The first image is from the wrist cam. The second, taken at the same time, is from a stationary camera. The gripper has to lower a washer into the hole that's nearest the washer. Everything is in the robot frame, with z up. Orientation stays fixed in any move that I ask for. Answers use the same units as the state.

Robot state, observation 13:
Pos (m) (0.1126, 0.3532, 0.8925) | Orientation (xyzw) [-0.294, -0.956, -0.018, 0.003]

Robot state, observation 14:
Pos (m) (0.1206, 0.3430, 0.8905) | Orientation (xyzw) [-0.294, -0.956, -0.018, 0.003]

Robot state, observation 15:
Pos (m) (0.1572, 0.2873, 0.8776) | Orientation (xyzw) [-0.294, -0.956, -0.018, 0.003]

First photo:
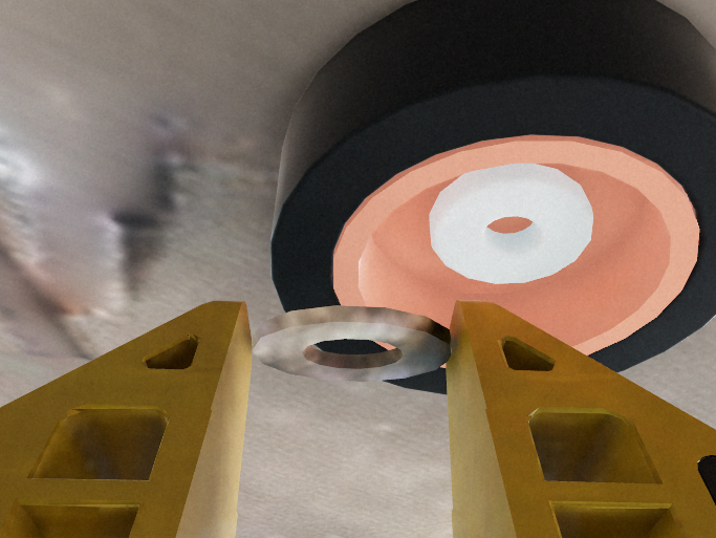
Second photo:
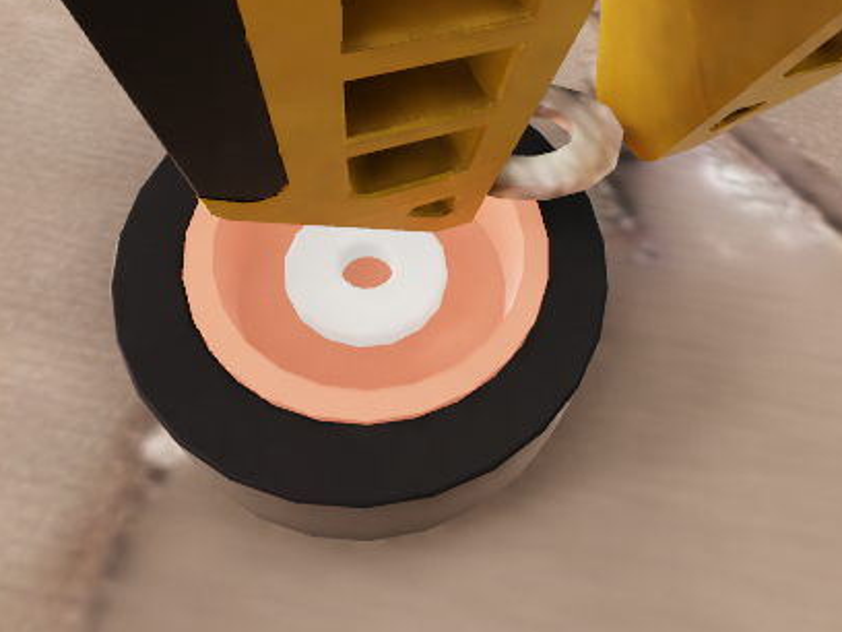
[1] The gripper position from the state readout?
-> (0.1572, 0.2873, 0.8776)
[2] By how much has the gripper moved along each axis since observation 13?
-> (0.0446, -0.0659, -0.0149)
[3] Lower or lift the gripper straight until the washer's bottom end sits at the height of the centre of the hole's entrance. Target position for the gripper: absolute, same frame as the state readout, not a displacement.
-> (0.1572, 0.2873, 0.8659)
